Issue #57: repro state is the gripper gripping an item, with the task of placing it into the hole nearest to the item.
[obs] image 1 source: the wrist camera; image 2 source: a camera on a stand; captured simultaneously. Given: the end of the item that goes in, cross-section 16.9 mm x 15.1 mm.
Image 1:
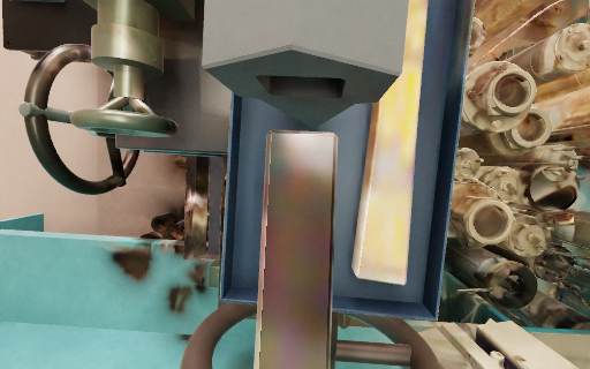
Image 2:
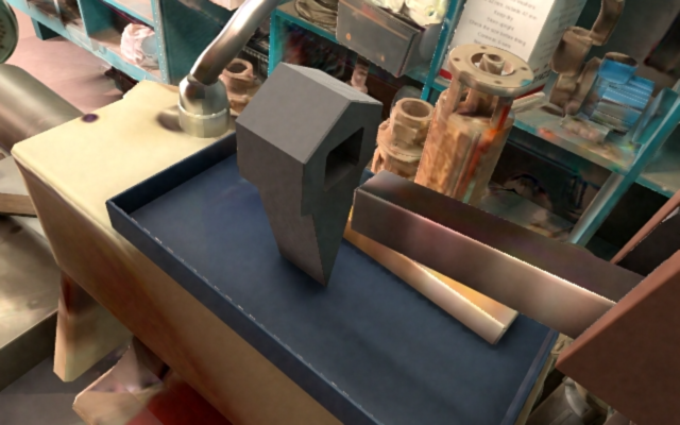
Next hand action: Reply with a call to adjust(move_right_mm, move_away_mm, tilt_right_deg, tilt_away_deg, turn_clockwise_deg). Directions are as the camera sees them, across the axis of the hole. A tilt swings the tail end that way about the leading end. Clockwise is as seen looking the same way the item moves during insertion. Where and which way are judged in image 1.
adjust(-0.2, -9.1, -1, 8, -11)

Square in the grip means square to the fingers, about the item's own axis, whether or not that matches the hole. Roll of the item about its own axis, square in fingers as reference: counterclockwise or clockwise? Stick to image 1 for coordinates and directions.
Clockwise
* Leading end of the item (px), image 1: (300, 136)
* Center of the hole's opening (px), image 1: (302, 88)
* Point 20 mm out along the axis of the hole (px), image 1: (296, 178)
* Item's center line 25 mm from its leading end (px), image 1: (294, 234)
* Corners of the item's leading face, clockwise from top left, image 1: (267, 126), (339, 131), (326, 144), (267, 140)
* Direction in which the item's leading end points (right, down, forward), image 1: [0.05, -1.00, 0.07]
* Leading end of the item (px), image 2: (364, 198)
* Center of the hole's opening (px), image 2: (343, 159)
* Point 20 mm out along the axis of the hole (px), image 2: (399, 192)
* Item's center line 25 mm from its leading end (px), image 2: (438, 231)
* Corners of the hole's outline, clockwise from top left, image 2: (326, 153), (364, 124), (358, 164), (322, 194)
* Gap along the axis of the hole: 0.98 cm
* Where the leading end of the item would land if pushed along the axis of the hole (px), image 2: (339, 182)
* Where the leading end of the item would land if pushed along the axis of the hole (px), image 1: (302, 97)

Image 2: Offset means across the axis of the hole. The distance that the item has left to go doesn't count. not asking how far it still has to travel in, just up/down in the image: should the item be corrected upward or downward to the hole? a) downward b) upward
b

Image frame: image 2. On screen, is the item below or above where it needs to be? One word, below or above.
below
